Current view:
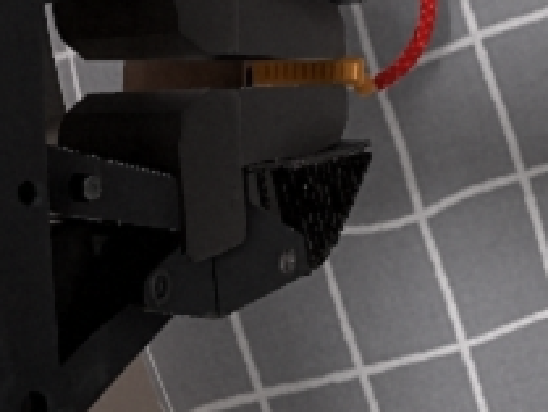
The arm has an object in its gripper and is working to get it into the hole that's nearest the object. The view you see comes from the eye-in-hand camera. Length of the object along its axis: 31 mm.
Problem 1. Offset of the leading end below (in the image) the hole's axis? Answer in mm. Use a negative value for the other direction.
-3
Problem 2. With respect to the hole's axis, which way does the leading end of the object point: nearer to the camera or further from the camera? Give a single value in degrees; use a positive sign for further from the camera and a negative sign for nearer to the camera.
11
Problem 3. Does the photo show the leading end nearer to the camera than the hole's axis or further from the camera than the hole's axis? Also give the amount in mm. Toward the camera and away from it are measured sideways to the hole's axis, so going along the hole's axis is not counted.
Can't tell exactly from this view: probably between 7 mm nearer and 3 mm further. A closer look or another angle would help.
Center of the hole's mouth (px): x=249, y=82
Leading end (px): x=254, y=72
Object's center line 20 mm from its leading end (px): x=325, y=71
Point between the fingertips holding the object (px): x=329, y=71
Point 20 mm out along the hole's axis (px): x=323, y=82
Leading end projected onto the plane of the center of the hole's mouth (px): x=249, y=72
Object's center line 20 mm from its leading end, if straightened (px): x=329, y=71
